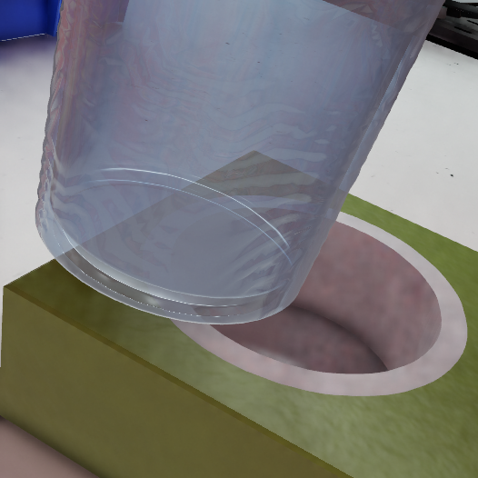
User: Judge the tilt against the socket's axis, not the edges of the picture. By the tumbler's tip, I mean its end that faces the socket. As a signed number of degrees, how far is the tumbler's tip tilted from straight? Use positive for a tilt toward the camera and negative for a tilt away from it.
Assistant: +4°

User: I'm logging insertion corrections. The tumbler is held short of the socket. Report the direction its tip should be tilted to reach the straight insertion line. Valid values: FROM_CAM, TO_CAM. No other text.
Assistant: FROM_CAM

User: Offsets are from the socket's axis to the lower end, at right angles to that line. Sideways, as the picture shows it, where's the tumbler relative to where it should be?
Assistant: Too far left

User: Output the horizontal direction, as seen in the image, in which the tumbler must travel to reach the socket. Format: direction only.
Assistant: right

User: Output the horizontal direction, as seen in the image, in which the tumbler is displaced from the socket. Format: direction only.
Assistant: left

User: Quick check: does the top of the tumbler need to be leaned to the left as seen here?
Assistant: Yes.

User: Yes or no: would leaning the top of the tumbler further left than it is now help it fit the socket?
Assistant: yes

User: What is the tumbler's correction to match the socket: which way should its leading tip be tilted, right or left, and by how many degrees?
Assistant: Right, 5 degrees

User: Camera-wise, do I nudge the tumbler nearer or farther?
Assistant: farther

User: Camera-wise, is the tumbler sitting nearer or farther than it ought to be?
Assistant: nearer

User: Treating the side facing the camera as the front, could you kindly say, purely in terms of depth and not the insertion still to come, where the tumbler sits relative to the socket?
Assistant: In front of it
